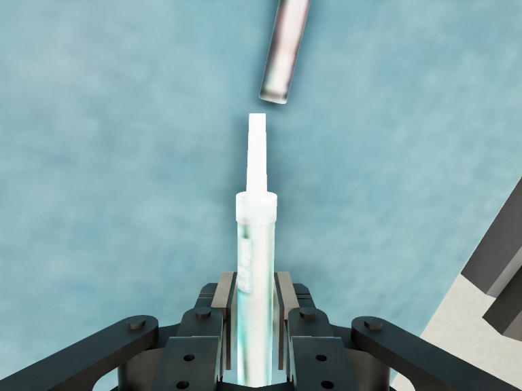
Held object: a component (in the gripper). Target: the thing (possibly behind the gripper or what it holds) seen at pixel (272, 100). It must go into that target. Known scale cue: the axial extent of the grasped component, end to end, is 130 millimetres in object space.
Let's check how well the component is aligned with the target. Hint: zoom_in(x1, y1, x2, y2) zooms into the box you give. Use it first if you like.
zoom_in(200, 60, 340, 200)
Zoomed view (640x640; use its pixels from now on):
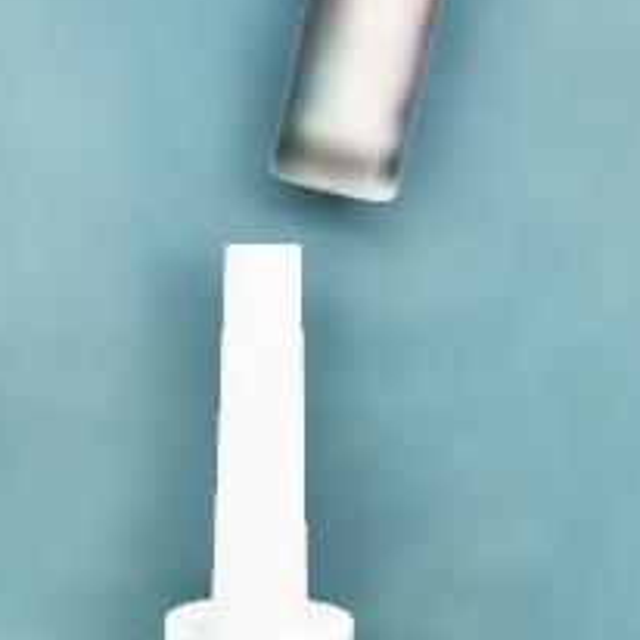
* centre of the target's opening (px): [330, 187]
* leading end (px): [263, 245]
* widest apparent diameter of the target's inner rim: 109 px
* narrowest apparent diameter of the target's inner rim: 9 px
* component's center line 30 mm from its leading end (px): [259, 605]
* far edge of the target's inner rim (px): [331, 183]
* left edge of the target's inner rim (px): [277, 174]
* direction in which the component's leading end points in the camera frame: [0.01, -0.98, -0.21]
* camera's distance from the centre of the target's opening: 14.4 cm
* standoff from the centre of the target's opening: 5.0 mm
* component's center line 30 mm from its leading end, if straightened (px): [189, 585]
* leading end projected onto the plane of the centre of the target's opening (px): [276, 183]
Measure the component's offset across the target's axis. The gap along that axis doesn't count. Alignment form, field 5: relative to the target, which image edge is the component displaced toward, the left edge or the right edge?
Left edge
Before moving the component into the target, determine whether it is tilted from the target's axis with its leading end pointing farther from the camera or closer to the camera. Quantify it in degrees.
farther, 8°
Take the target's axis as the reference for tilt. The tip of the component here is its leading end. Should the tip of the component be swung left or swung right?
It should be swung right.
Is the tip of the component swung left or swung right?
It's swung left.
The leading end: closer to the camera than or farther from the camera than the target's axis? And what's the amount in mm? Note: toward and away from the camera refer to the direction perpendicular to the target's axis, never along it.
Hard to tell from this view: probably between 14.0 mm closer and 0.0 mm. I'd look again from closer, or from another side.
